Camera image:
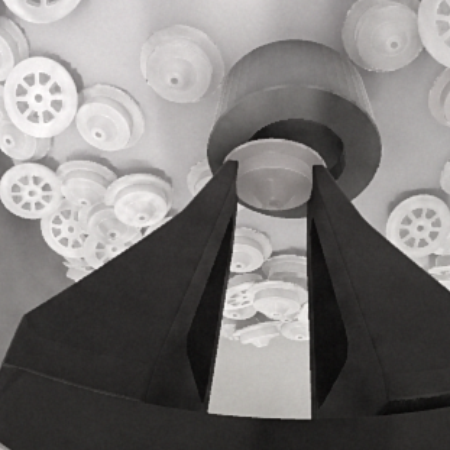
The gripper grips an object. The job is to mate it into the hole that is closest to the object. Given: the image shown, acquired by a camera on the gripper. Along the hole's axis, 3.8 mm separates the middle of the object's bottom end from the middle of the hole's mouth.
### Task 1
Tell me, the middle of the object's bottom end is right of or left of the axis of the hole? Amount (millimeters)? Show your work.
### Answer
Leading end at x=274, y=168, hole at x=294, y=161
Gap along the axis ≈ 3.8 mm
Pushed straight in, it lands at x=274, y=160
Its miss has a component of 19.8 px left
Scale that way ≈ 3.54 px/mm
Offset = 19.8 / 3.54 = 5.6 mm
Answer: 5.6 mm left

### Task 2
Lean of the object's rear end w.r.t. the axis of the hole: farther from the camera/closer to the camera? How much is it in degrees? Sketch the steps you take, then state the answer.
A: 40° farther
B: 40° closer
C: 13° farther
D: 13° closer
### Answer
If it were straight, the object would be seen about 41° from end-on
It's seen about 54° from end-on
Its rear end leans 54 - 41 = 13° farther from the camera, so its leading end points closer to the camera
Answer: C
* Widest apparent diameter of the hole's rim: 104 px
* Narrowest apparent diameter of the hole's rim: 78 px
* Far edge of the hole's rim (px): x=294, y=197
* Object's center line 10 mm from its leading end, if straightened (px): x=273, y=194
